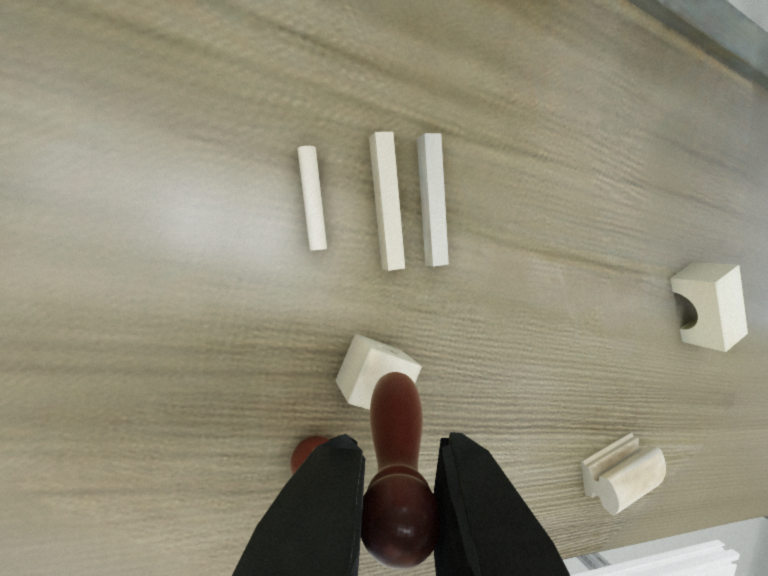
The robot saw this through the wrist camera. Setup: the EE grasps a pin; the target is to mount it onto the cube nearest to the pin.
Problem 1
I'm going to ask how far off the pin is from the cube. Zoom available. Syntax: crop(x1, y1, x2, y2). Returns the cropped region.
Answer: crop(230, 226, 580, 576)
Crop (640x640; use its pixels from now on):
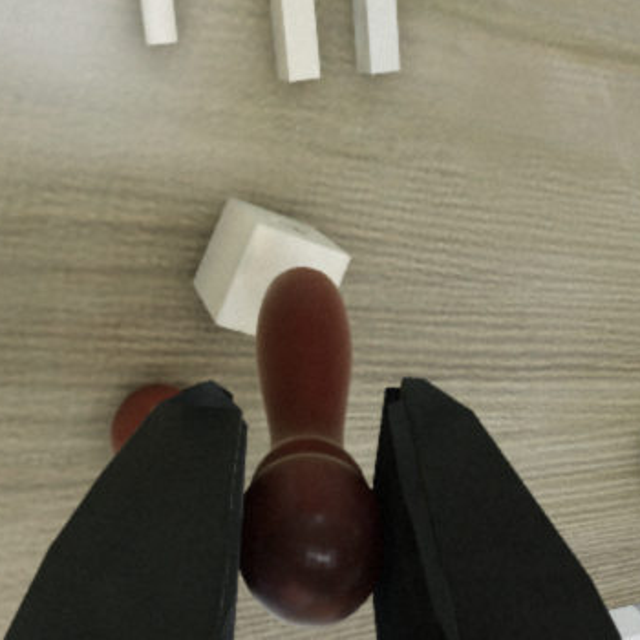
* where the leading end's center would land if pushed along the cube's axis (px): [264, 260]
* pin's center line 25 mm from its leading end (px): [304, 362]
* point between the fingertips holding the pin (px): [306, 471]
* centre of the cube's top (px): [286, 290]
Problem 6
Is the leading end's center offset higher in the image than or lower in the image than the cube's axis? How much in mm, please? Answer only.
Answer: 9.0 mm higher
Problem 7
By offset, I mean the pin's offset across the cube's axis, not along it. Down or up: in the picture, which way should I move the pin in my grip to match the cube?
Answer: down
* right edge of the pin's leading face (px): [341, 302]
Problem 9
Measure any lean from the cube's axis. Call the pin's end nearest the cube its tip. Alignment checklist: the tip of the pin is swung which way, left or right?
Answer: right
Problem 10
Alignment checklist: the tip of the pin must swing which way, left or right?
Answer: left
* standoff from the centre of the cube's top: 26.2 mm
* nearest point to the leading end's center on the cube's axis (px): [328, 335]
